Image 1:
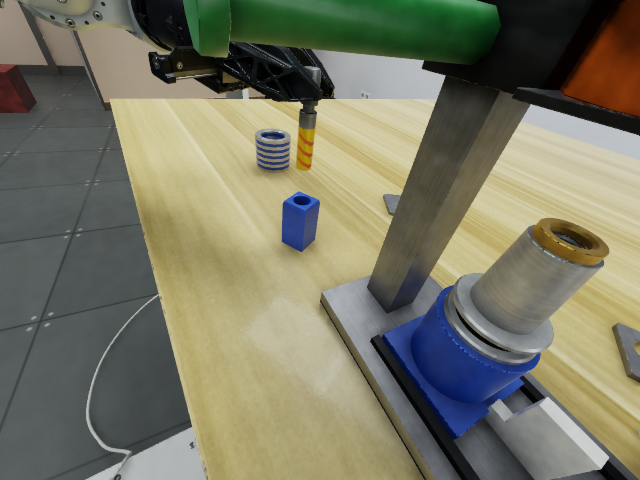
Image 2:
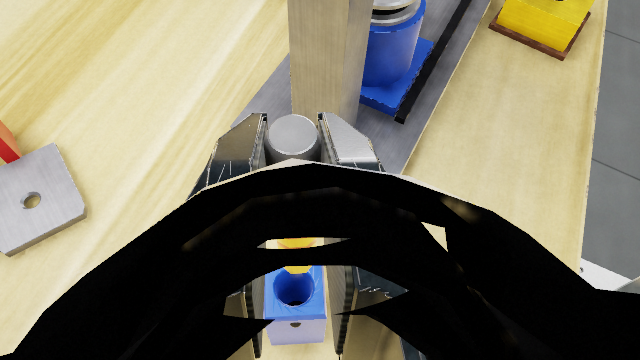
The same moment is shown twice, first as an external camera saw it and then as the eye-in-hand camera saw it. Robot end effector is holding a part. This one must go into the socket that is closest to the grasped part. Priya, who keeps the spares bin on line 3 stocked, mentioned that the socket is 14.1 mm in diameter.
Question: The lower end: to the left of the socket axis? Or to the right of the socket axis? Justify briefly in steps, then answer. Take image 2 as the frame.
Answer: Lower end at [297, 256], socket at [293, 286]
Gap along the axis ≈ 31.1 mm
Pushed straight in, it lands at [298, 286]
Its miss has a component of 5.0 px to the right
Scale that way ≈ 2.63 px/mm
Offset = 5.0 / 2.63 = 1.9 mm
=> right
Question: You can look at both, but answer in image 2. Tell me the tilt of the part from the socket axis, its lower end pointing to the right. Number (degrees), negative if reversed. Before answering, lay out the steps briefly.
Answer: Lower end at [297, 256]
50 mm back along its center line: [293, 175]
If it were straight, that would be at [293, 177]
The difference has a component of 1.1 px to the right
At about 4.35 px/mm, that's 1.1 / 4.35 = 0.3 mm
Its tail end leans asin(0.3 / 50) = 0° that way
=> 0
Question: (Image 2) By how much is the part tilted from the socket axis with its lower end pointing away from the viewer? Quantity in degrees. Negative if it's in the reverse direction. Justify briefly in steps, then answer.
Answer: Lower end at [297, 256]
50 mm back along its center line: [293, 175]
If it were straight, that would be at [293, 177]
The difference has a component of 2.4 px away from the viewer
At about 3.73 px/mm, that's 2.4 / 3.73 = 0.6 mm
Its tail end leans asin(0.6 / 50) = 1° that way, so its lower end points toward the viewer
=> -1
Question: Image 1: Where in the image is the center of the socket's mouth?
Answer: [301, 200]
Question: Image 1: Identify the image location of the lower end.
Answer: [303, 167]
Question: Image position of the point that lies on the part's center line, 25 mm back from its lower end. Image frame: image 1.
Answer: [306, 135]
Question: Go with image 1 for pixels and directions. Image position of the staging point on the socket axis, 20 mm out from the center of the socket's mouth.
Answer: [303, 179]
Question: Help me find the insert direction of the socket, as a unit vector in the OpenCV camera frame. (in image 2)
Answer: [-0.02, 0.51, 0.86]
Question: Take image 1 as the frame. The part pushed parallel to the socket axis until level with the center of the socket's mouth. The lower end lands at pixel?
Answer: [300, 201]
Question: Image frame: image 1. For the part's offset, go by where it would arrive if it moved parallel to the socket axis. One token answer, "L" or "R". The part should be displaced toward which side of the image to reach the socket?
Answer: R
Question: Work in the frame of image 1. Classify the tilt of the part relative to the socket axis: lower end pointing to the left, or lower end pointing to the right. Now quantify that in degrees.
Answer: 0 deg
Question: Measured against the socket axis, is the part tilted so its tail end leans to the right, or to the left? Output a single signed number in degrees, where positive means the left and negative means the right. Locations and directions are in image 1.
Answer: 0
